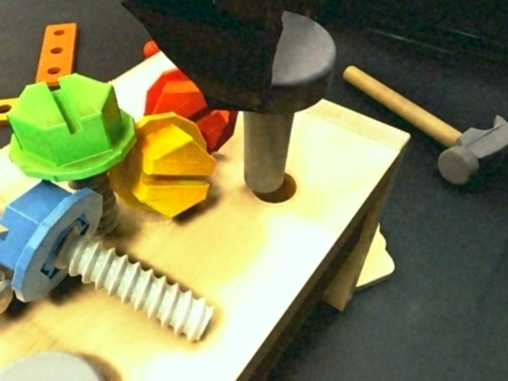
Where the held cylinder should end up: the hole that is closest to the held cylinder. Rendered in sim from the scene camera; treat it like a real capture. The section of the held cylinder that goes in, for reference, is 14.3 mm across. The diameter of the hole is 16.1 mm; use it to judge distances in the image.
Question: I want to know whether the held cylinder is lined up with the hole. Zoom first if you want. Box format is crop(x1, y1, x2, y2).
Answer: crop(160, 50, 340, 230)
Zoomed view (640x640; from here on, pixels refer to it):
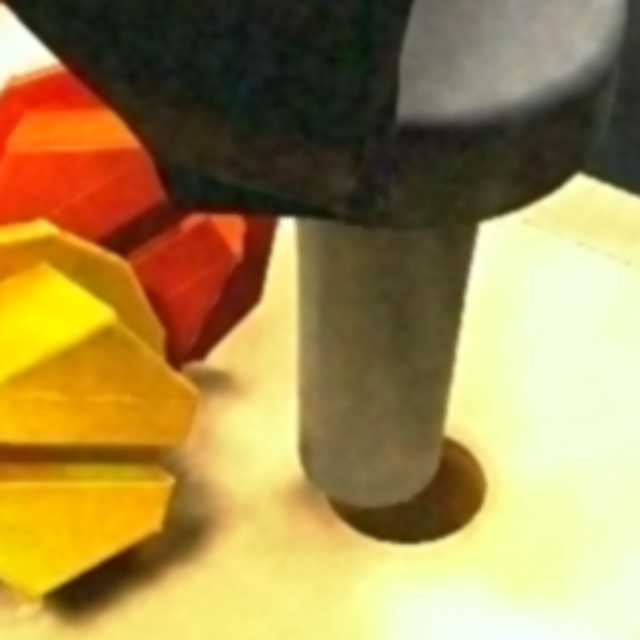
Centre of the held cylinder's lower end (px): (368,452)
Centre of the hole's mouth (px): (405,482)
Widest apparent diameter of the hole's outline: 161 px
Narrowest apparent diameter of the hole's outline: 115 px
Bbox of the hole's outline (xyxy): [324, 427, 485, 542]
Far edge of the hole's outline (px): (407,425)
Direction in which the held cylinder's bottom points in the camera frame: [-0.03, 0.60, 0.80]
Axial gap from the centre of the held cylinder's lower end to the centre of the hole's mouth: 3.4 mm
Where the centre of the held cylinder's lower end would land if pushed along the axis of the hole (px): (368,476)
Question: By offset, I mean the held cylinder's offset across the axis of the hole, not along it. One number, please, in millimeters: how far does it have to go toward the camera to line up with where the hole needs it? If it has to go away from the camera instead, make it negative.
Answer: +0.7 mm
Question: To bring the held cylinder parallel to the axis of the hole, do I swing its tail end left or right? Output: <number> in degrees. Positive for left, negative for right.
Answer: 1
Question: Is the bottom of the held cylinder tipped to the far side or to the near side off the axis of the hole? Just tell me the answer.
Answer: Far side
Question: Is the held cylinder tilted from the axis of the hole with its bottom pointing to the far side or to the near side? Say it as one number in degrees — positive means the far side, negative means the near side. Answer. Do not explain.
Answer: 6
